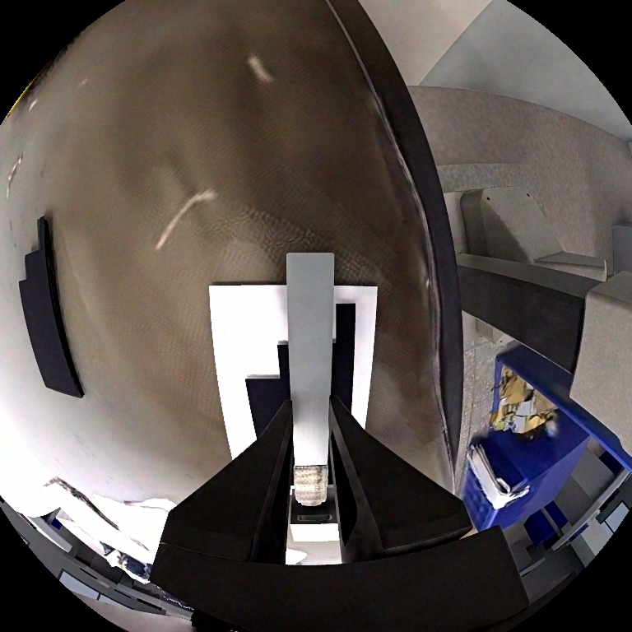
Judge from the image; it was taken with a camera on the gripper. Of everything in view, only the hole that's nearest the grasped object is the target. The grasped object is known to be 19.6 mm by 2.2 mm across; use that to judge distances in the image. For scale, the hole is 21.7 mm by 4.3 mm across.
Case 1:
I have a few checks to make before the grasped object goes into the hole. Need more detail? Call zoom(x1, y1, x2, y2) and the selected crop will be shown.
zoom(250, 430, 360, 540)
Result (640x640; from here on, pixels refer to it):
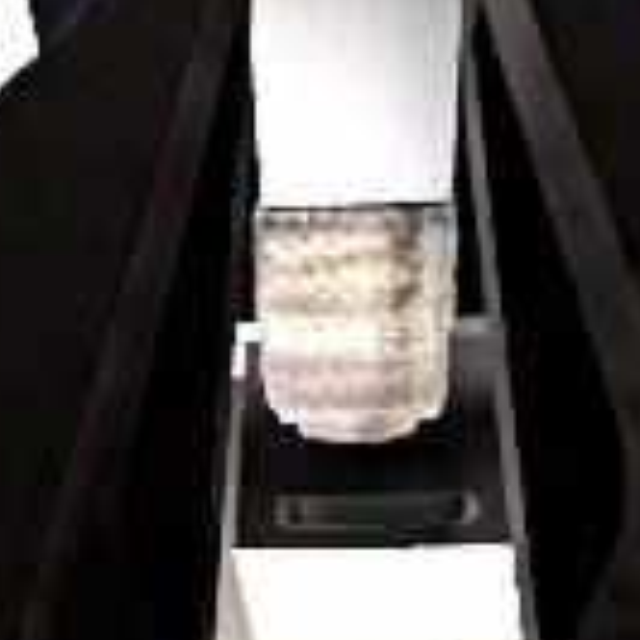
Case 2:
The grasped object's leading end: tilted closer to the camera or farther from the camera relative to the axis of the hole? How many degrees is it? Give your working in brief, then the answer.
If it were straight, the grasped object would be seen about 31° from end-on
It's seen about 31° from end-on
Its rear end leans 31 - 31 = 0°
Answer: 0°
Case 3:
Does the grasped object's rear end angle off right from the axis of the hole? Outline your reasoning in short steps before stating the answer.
Leading end at (357, 434)
50 mm back along its center line: (354, 159)
If it were straight, that would be at (338, 158)
The difference has a component of 16.4 px right
At about 11.29 px/mm, that's 16.4 / 11.29 = 1.5 mm
Its rear end leans asin(1.5 / 50) = 2° that way, so its leading end points left
Answer: Yes
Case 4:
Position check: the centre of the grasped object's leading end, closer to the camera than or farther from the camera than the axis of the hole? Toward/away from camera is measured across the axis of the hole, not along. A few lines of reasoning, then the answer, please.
Leading end at (357, 434), hole at (377, 510)
Gap along the axis ≈ 16.3 mm
Pushed straight in, it lands at (362, 499)
Its miss has a component of 12.4 px farther from the camera
Scale that way ≈ 6.79 px/mm
Offset = 12.4 / 6.79 = 1.8 mm
Answer: Farther
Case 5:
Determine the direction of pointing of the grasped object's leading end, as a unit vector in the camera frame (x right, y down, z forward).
[-0.01, 0.96, 0.29]
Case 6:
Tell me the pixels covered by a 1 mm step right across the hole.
8.6
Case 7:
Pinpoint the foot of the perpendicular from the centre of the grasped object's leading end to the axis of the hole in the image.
(373, 447)
